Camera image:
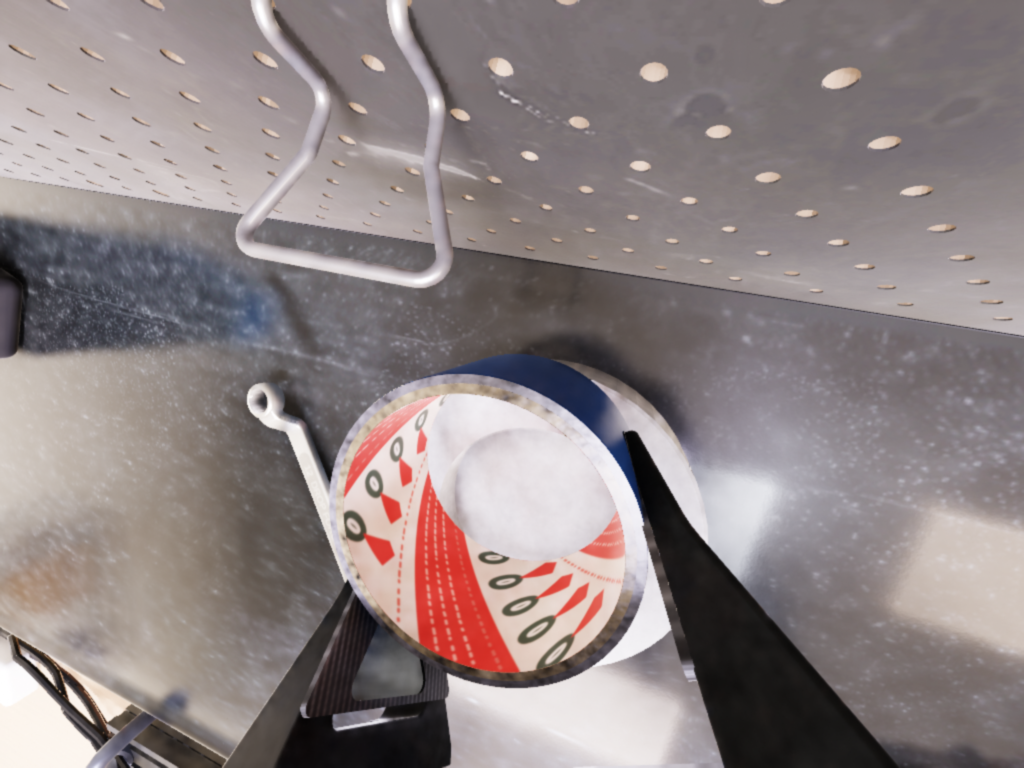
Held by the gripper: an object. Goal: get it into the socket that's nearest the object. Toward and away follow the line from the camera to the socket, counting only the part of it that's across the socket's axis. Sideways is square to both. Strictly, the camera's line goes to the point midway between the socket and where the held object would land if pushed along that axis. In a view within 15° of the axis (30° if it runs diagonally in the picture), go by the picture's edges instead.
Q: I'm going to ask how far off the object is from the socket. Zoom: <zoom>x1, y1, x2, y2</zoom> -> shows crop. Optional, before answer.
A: <zoom>320, 180, 850, 710</zoom>
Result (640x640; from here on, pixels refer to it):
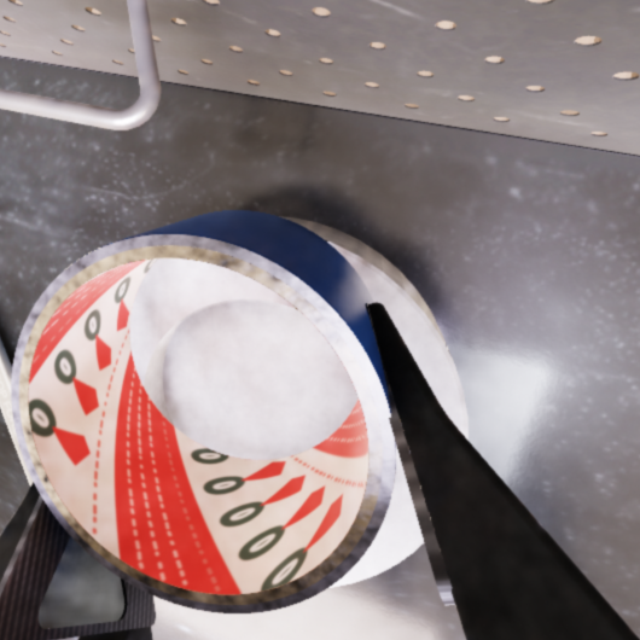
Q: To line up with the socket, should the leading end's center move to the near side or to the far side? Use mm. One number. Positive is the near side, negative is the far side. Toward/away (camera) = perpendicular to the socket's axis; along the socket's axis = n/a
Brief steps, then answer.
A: Leading end at (240, 347), socket at (255, 418)
Gap along the axis ≈ 13.8 mm
Pushed straight in, it lands at (251, 331)
Its miss has a component of 72.7 px to the near side
Scale that way ≈ 2.67 px/mm
Offset = 72.7 / 2.67 = 27.2 mm
So: -27.2
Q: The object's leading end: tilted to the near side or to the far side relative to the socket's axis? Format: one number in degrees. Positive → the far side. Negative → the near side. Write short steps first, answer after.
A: Leading end at (240, 347)
30 mm back along its center line: (209, 393)
If it were straight, that would be at (208, 394)
The difference has a component of 0.8 px to the near side
At about 3.62 px/mm, that's 0.8 / 3.62 = 0.2 mm
Its rear end leans asin(0.2 / 30) = 0° that way
So: 0
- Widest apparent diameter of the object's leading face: 280 px
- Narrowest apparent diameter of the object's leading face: 251 px
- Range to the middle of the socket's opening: 17.0 cm
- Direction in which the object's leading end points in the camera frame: [0.27, -0.17, 0.95]
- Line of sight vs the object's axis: 26 degrees
